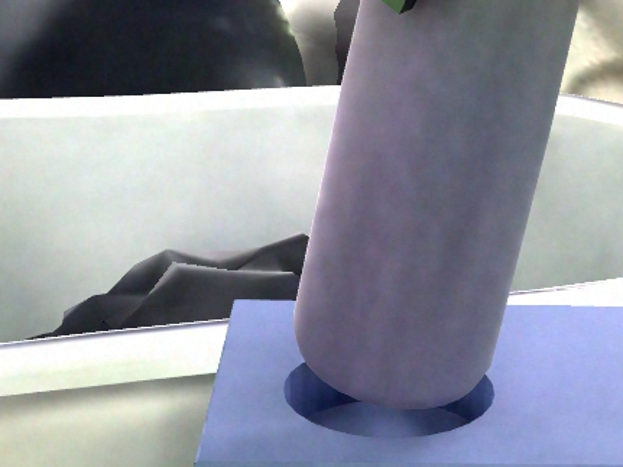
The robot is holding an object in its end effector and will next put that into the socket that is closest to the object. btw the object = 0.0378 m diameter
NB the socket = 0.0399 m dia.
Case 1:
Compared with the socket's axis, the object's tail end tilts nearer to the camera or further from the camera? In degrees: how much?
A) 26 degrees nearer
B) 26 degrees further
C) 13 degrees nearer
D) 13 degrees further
C
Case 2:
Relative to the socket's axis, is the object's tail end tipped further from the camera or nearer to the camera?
Nearer
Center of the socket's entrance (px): (389, 388)
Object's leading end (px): (390, 349)
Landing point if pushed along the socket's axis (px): (389, 388)
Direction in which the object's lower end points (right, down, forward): [-0.20, 0.78, 0.59]
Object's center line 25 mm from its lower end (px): (416, 238)
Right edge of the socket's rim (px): (494, 390)
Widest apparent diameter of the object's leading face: 193 px
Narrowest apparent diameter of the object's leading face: 115 px
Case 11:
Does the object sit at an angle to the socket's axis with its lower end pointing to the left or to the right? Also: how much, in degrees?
9 degrees left
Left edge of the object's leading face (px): (294, 334)
